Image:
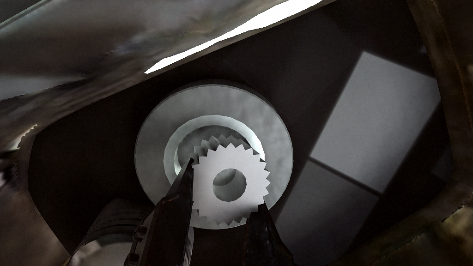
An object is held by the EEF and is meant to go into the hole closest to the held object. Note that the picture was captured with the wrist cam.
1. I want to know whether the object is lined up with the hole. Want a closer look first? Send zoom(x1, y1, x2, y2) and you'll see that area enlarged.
zoom(100, 70, 290, 260)
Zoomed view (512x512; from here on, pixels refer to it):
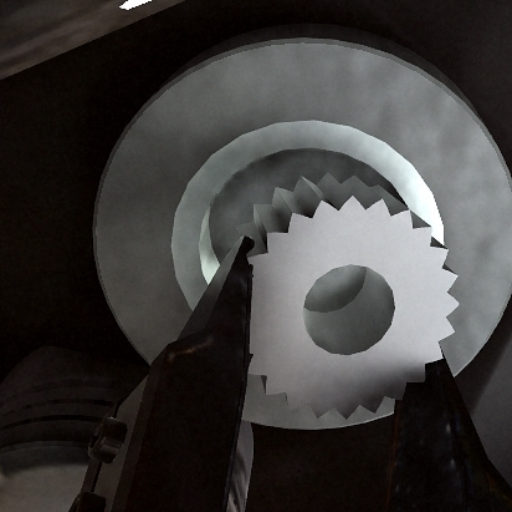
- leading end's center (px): [326, 273]
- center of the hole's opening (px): [308, 251]
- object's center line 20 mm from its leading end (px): [348, 309]
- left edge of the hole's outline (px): [198, 245]
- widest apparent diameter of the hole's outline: 219 px
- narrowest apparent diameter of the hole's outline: 199 px
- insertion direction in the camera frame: [-0.03, -0.33, 0.94]
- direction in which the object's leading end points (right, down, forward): [-0.24, -0.18, 0.95]
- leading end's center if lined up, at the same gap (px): [307, 267]
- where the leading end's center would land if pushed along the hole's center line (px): [326, 257]
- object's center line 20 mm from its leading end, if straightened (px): [323, 326]
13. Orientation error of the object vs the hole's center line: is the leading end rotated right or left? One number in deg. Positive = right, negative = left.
-11
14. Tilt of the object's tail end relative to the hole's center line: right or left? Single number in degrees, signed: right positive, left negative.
11
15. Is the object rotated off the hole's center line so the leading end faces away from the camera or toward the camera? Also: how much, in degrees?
away, 9°
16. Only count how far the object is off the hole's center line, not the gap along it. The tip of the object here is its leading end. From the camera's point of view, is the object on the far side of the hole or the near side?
The far side
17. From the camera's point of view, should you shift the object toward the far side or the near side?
The near side
